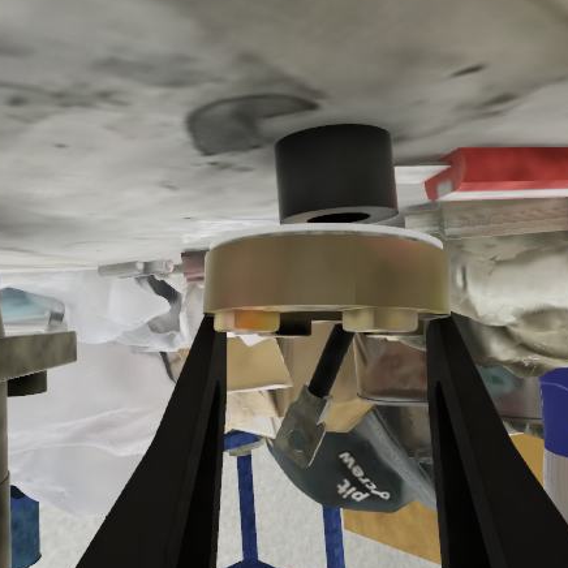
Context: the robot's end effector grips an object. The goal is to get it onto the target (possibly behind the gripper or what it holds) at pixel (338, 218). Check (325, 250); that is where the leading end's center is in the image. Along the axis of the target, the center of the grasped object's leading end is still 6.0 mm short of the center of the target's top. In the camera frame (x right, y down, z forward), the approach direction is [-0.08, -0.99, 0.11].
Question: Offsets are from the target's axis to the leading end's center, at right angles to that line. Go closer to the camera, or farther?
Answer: Closer.
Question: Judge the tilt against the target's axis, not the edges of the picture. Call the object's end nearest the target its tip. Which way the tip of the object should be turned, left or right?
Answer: It should be turned to the left.
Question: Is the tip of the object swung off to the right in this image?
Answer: Yes.
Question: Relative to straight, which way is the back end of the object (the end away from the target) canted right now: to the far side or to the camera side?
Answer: Camera side
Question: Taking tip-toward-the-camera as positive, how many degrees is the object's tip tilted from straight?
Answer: -5 degrees
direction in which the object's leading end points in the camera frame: [0.01, -0.98, 0.19]
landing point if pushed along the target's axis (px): (322, 224)
